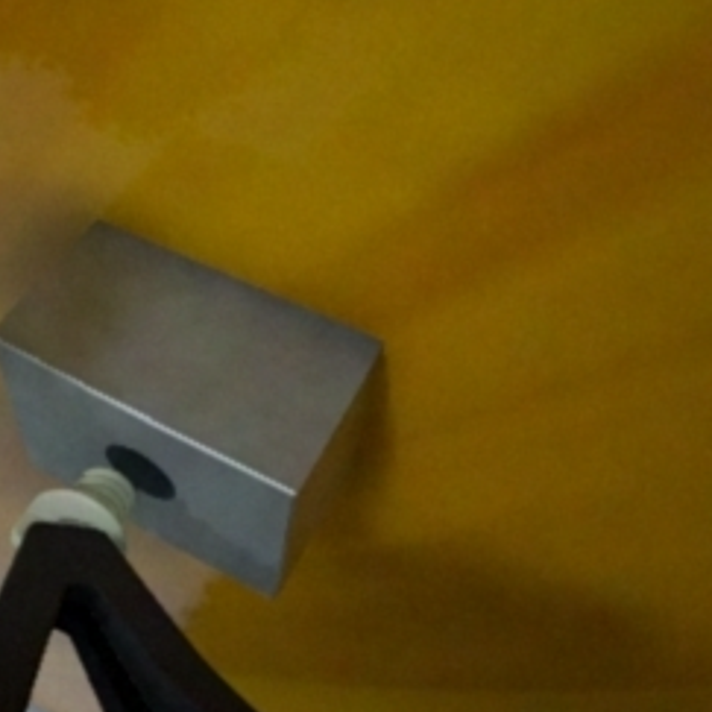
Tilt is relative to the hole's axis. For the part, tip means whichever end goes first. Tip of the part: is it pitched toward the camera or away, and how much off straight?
Away, 26°
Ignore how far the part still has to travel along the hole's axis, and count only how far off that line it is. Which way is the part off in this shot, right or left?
It's off to the left.
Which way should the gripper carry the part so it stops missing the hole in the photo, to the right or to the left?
It should carry it to the right.
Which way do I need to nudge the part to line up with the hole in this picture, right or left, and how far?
Right, 3.0 mm
